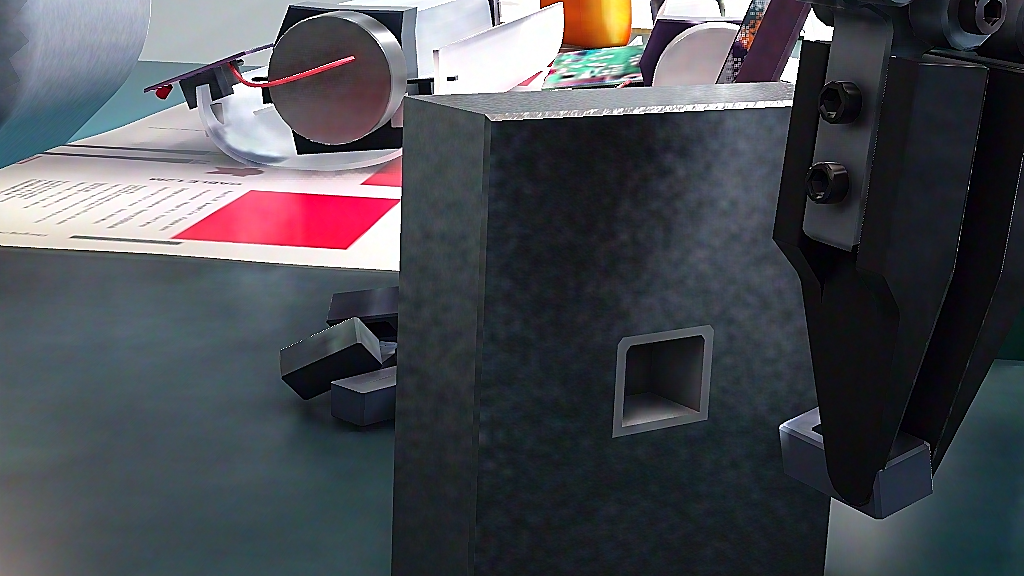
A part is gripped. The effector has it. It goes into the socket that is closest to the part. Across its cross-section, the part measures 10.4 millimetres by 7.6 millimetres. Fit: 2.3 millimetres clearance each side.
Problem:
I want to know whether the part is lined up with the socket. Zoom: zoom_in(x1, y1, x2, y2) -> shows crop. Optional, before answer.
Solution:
zoom_in(564, 116, 1024, 576)
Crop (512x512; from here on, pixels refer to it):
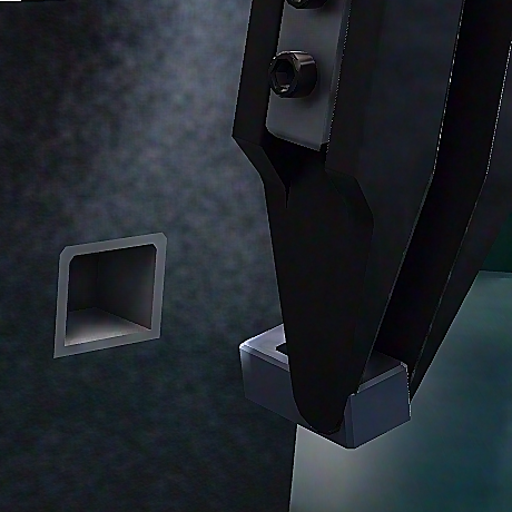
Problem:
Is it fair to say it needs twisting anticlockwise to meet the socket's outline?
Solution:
No
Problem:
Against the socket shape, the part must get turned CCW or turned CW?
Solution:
CW
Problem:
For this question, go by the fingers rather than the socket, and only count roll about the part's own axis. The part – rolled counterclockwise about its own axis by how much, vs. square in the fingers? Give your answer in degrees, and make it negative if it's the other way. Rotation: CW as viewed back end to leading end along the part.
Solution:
17.2
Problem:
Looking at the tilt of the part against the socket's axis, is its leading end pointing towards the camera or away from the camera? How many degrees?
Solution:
away, 2.4°
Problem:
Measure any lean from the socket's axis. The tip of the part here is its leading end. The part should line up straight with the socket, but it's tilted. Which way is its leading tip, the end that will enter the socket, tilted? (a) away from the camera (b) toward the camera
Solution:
a
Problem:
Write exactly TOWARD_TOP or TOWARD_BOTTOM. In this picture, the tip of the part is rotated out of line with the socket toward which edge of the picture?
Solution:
TOWARD_TOP
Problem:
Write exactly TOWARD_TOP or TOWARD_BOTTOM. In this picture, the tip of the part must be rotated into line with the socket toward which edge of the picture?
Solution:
TOWARD_BOTTOM
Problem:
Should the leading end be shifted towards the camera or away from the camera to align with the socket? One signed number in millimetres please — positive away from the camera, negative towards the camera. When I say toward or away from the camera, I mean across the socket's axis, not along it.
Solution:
-11
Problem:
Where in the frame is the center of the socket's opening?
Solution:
(111, 293)
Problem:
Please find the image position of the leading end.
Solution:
(270, 354)
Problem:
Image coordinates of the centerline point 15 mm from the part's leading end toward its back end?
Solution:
(353, 393)
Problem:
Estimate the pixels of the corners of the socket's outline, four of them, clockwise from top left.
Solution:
(69, 256), (157, 243), (150, 329), (64, 346)
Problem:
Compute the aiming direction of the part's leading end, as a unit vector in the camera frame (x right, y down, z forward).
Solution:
[-0.52, -0.24, 0.82]
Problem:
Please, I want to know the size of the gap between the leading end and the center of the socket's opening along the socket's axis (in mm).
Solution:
20 mm
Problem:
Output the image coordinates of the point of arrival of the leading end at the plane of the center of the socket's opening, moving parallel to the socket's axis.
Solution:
(166, 313)
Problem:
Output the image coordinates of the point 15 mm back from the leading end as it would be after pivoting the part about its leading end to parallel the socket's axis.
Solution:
(358, 390)
